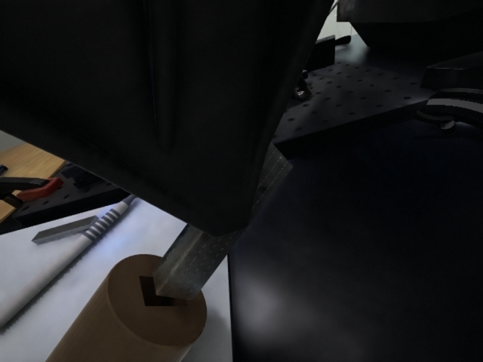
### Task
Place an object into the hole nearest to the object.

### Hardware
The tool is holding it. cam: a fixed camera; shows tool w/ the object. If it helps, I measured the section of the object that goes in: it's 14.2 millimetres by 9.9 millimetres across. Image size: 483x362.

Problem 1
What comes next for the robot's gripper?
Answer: Twist the object 4 degrees anticlockwise, as seen from its rear end. Move the object 1.4 mm to the left and 1.7 mm further from the camera. Then slide it straight in.
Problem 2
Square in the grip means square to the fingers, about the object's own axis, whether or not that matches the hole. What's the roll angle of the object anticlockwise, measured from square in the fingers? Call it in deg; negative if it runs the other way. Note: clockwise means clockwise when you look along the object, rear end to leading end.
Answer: -2
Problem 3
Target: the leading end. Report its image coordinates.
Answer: [172, 286]
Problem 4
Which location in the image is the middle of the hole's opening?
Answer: [163, 291]
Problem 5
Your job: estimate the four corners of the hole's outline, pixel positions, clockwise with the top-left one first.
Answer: [138, 275], [178, 279], [187, 306], [144, 306]
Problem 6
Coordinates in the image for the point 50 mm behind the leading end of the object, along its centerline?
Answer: [259, 169]
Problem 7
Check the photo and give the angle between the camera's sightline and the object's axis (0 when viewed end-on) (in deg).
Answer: 56 degrees
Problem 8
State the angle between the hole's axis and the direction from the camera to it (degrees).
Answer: 54 degrees
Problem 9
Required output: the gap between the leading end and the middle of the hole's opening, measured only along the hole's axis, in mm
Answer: 4.3 mm
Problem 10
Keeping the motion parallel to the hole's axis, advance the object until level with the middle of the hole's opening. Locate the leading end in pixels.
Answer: [164, 296]
